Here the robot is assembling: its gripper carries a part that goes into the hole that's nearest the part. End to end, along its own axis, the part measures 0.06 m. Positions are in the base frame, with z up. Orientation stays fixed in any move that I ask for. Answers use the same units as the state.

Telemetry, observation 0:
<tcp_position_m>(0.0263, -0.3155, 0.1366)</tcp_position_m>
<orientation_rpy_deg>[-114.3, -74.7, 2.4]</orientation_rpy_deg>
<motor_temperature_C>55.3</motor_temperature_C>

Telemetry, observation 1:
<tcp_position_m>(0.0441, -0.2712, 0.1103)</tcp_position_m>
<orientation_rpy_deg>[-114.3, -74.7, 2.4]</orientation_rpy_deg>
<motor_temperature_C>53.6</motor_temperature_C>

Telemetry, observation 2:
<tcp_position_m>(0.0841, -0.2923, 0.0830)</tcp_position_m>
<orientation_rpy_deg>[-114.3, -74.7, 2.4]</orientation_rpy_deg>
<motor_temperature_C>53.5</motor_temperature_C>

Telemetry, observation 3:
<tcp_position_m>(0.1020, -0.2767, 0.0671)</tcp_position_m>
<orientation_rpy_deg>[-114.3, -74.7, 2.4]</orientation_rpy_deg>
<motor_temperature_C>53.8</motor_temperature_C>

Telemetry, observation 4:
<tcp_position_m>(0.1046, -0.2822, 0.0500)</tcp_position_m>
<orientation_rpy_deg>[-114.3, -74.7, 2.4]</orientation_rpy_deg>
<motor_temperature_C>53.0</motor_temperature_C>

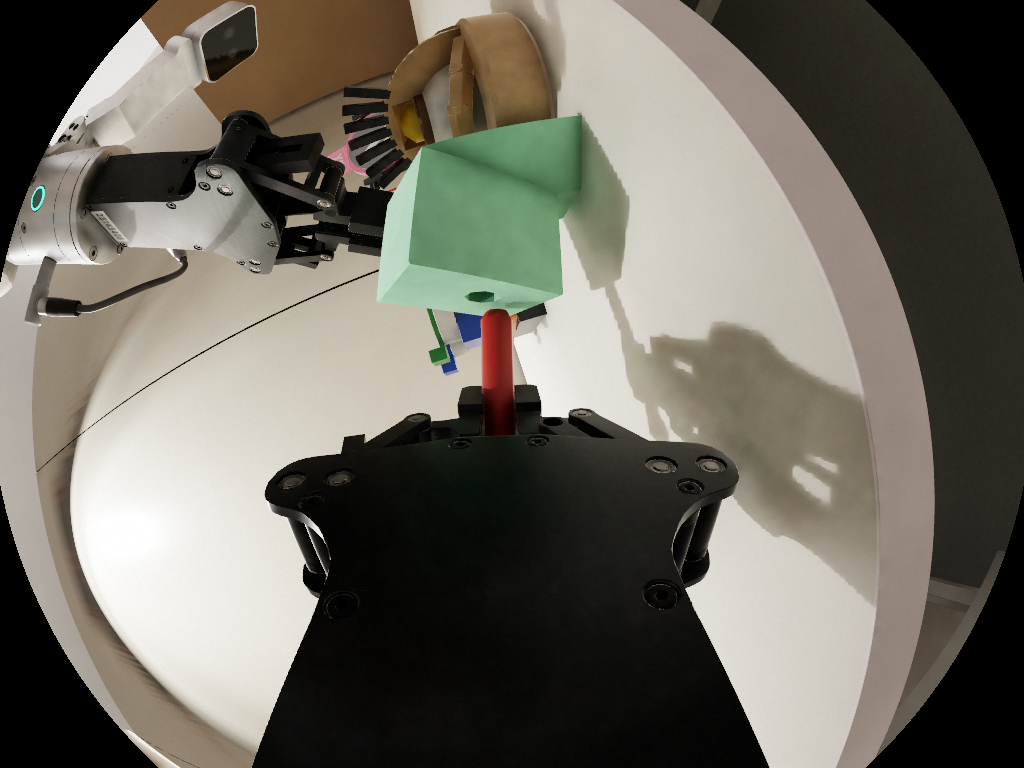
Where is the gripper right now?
(0.1046, -0.2822, 0.0500)
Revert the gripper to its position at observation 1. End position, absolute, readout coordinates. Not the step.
(0.0441, -0.2712, 0.1103)
